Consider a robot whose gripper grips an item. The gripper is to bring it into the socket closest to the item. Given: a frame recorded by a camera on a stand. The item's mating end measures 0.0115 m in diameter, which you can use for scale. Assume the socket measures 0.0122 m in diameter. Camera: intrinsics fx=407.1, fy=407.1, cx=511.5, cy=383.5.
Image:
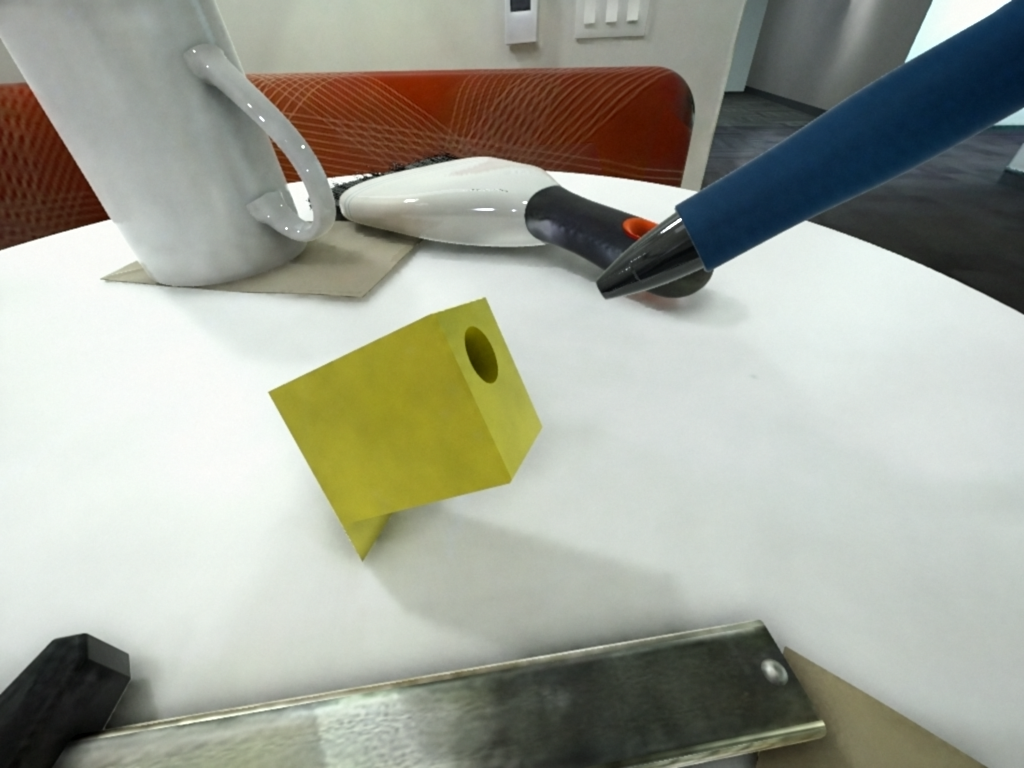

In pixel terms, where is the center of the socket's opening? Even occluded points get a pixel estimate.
x=482, y=354
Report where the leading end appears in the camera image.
x=600, y=290
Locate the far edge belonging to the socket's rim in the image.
x=493, y=349
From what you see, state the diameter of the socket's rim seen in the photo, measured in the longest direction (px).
61
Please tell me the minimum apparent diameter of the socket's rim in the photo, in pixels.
26
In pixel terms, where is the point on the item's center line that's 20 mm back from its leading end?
x=720, y=223
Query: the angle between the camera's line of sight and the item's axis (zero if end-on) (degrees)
79.8
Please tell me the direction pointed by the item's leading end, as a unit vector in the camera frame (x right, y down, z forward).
[-0.80, 0.40, 0.45]
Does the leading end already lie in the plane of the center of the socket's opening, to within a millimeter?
no
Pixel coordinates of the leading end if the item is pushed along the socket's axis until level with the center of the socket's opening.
x=475, y=343
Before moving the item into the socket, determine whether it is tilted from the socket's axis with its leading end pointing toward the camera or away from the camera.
away
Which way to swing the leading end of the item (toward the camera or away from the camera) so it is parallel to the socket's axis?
toward
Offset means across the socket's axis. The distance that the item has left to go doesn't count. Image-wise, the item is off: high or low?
High
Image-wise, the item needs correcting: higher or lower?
Lower
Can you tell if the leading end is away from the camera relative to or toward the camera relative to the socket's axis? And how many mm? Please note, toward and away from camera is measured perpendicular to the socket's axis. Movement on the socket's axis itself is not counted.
1.0 mm toward
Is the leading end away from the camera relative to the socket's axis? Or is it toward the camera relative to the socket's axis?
toward
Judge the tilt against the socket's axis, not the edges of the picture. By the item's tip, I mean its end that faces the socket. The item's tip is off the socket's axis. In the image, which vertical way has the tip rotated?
Down
